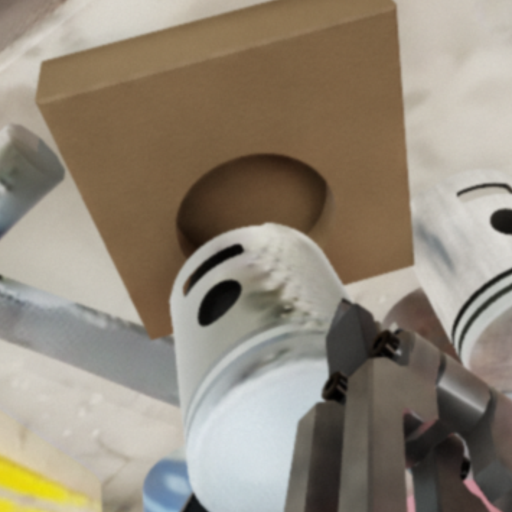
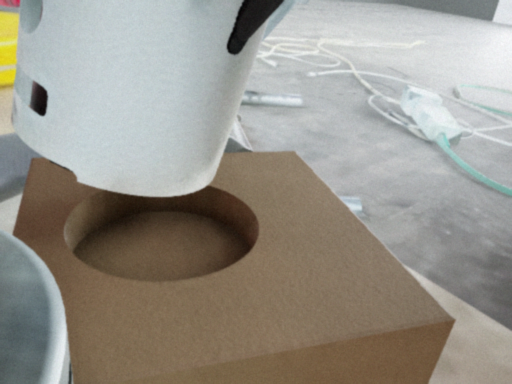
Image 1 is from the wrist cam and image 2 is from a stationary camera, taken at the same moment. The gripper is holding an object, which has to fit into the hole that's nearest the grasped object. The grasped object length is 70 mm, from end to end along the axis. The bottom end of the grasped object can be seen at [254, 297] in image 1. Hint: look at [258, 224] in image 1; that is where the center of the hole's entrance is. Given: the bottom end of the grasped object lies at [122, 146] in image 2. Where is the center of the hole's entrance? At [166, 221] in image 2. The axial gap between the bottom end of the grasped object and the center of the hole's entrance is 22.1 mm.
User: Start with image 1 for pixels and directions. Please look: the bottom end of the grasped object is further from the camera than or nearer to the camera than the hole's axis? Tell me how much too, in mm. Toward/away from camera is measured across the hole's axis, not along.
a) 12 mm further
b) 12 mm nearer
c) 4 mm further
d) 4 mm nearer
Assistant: a
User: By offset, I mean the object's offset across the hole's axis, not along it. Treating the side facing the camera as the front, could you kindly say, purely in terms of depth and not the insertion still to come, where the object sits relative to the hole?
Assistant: Behind it
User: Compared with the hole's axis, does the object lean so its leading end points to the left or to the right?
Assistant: left
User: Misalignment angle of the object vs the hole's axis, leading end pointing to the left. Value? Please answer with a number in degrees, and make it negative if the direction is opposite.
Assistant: 3
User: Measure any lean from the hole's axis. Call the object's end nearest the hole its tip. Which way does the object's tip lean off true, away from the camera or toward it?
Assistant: Away
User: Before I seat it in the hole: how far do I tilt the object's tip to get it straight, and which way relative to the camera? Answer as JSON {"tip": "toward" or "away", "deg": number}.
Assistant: {"tip": "toward", "deg": 11}
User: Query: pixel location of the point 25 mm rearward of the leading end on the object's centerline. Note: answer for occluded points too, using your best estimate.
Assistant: [269, 343]
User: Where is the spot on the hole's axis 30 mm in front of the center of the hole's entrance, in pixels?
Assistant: [275, 283]
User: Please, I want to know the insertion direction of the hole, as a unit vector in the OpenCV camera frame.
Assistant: [-0.20, -0.61, 0.77]
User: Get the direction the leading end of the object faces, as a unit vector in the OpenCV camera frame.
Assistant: [-0.21, -0.44, 0.87]
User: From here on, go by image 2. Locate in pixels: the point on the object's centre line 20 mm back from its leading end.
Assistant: [135, 81]
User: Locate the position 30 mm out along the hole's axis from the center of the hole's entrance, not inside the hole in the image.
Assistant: [168, 130]
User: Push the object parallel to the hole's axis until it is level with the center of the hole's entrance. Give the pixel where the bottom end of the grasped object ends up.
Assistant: [124, 211]
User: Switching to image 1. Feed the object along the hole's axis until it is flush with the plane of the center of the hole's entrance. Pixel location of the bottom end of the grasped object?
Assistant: [243, 254]
